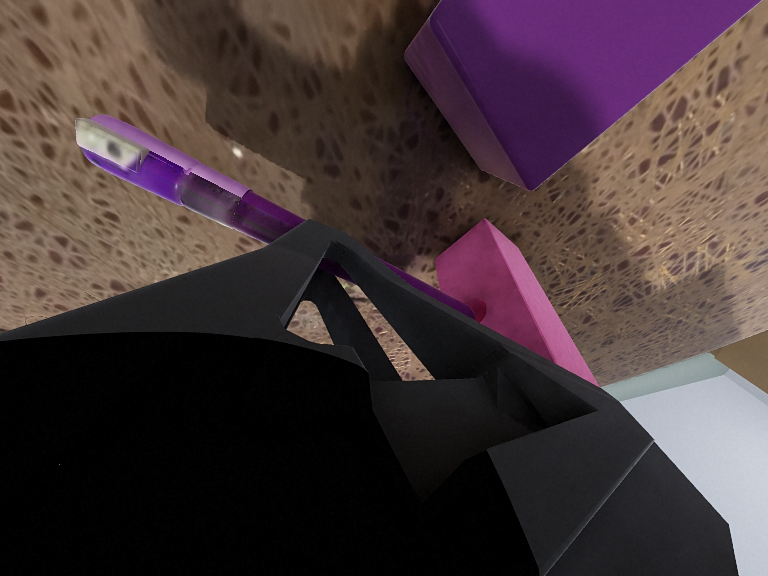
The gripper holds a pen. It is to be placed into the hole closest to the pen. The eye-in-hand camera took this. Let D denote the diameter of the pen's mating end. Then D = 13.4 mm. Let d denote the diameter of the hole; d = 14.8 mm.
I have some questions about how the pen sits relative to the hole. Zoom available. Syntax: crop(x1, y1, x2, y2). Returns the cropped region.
crop(400, 270, 500, 370)
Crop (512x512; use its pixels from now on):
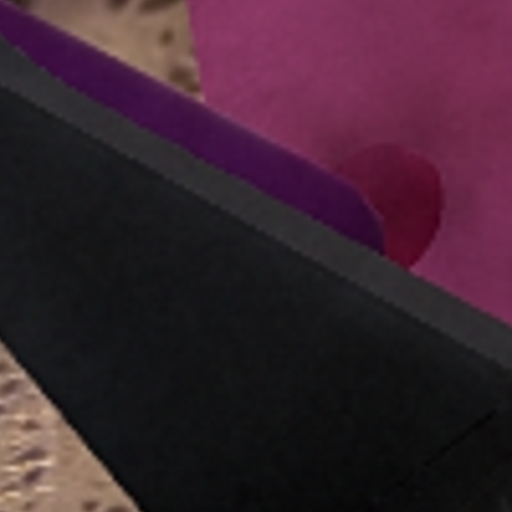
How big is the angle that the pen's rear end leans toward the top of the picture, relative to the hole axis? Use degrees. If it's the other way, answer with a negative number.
-3
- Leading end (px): (337, 255)
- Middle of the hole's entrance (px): (370, 215)
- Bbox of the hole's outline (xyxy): [305, 143, 442, 291]
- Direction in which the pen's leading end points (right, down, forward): [0.85, 0.40, 0.35]
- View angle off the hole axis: 44°
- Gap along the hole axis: 1.6 mm
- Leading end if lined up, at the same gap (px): (359, 208)
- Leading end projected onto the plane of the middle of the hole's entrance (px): (348, 262)
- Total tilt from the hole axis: 5°
